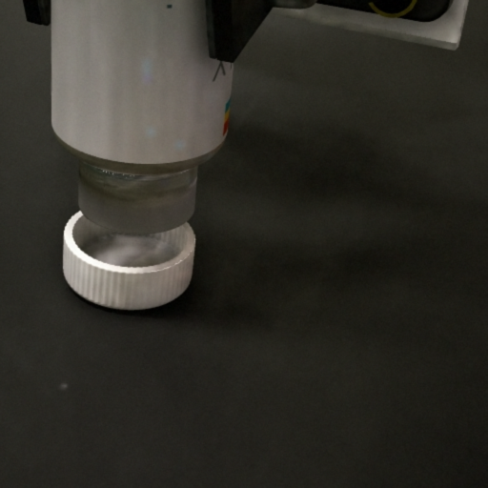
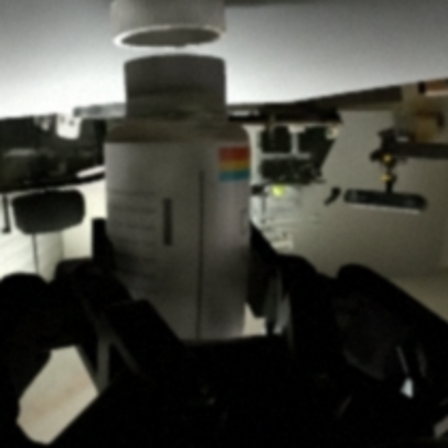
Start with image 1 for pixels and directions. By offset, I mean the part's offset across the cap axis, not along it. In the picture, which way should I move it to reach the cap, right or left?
left
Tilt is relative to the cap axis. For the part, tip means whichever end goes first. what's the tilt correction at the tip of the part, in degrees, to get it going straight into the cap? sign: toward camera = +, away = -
-2°
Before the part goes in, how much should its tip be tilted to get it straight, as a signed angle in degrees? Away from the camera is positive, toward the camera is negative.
+2°
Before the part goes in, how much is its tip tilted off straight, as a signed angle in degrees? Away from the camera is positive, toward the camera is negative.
-2°
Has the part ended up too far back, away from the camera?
Yes
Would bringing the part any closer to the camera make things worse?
No
